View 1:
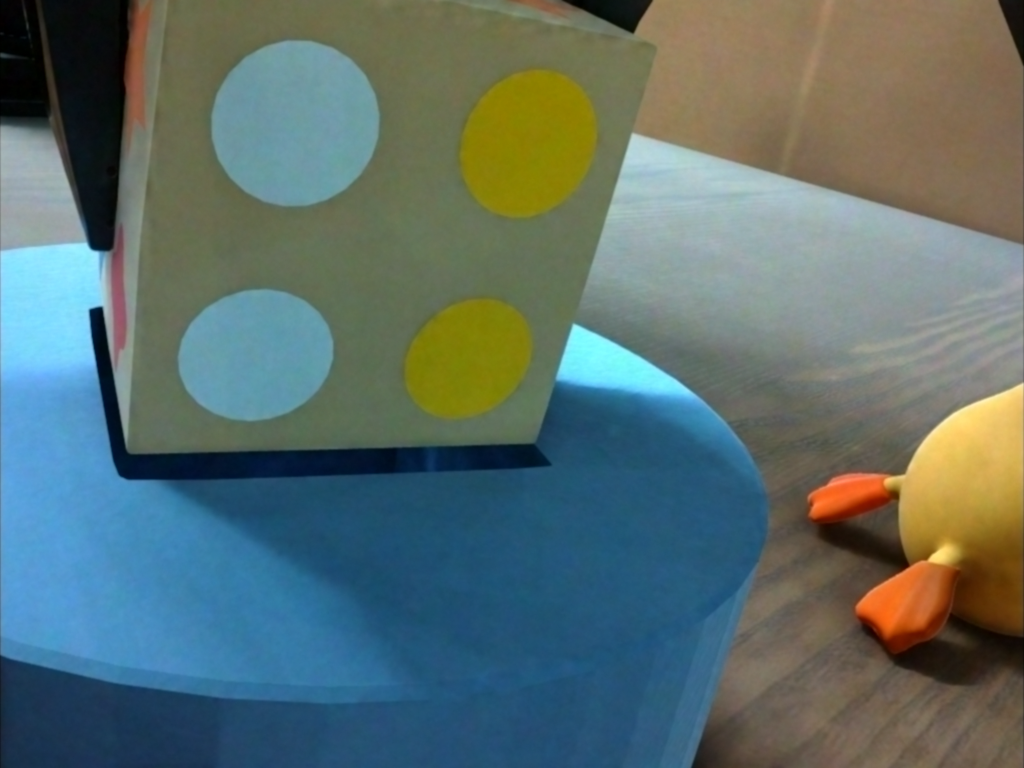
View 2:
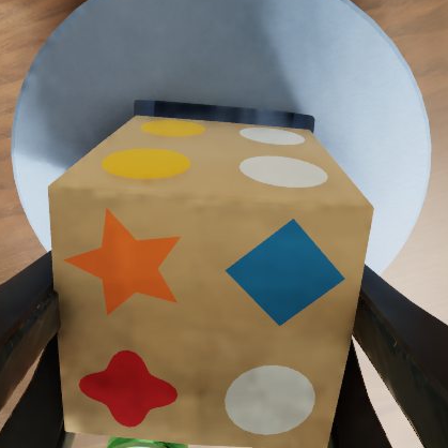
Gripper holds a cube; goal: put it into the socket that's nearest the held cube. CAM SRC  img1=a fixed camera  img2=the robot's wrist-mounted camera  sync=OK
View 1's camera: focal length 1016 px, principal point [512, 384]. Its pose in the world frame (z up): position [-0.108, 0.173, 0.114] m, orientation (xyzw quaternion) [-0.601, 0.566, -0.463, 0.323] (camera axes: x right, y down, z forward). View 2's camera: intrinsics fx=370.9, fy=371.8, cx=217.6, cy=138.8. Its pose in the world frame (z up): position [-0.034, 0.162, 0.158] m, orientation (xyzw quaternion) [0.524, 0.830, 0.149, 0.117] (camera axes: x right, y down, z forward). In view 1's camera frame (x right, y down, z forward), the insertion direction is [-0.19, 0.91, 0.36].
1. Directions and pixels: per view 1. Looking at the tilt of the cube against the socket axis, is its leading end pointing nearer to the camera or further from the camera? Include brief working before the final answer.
If it were straight, the cube would be seen about 68° from end-on
It's seen about 63° from end-on
Its back end leans 68 - 63 = 5° nearer to the camera, so its leading end points further from the camera
Final answer: further
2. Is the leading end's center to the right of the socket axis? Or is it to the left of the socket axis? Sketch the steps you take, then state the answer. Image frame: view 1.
Leading end at [302, 355], socket at [305, 381]
Gap along the axis ≈ 2.3 mm
Pushed straight in, it lands at [300, 371]
Its miss has a component of 5.7 px to the left
Scale that way ≈ 7.72 px/mm
Offset = 5.7 / 7.72 = 0.7 mm
Final answer: left
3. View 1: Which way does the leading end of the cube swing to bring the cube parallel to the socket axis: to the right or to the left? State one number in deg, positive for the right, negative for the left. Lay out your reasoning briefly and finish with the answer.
Leading end at [302, 355]
30 mm back along its center line: [336, 134]
If it were straight, that would be at [331, 128]
The difference has a component of 6.2 px to the right
At about 8.45 px/mm, that's 6.2 / 8.45 = 0.7 mm
Its back end leans asin(0.7 / 30) = 1° that way, so its leading end points to the left
Final answer: 1
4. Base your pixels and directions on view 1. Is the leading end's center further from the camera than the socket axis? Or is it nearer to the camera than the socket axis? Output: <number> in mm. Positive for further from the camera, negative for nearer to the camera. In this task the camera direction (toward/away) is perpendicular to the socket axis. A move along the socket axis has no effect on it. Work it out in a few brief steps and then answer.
View 1: leading end at [302, 355], socket at [305, 381]
View 2: leading end at [214, 201], socket at [216, 188]
Let g be the gap along the axis, d the offset away from view 1's camera, and s the offset to the right in view 1
s ≈ -0.7 mm
In view 1 it looks 3.4 mm out along the axis: 0.92 g + 0.39 d = 3.4
In view 2 it looks 4.0 mm out along the axis: 0.49 g + 0.84 d - 0.25 s = 4.0
Solving: g = 2.3 mm, d = 3.2 mm
Final answer: 3.2
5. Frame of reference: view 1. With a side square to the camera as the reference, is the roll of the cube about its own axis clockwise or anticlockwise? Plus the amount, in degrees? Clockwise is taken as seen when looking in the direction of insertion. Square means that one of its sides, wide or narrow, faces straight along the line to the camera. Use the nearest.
anticlockwise, 17°
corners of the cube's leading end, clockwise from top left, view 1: [93, 269], [415, 285], [538, 451], [126, 464]
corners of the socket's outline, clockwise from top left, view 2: [132, 96], [318, 114], [287, 265], [131, 249]
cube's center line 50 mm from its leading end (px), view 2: [204, 334]
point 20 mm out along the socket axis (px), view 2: [213, 228]
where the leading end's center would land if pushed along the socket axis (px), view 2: [215, 197]
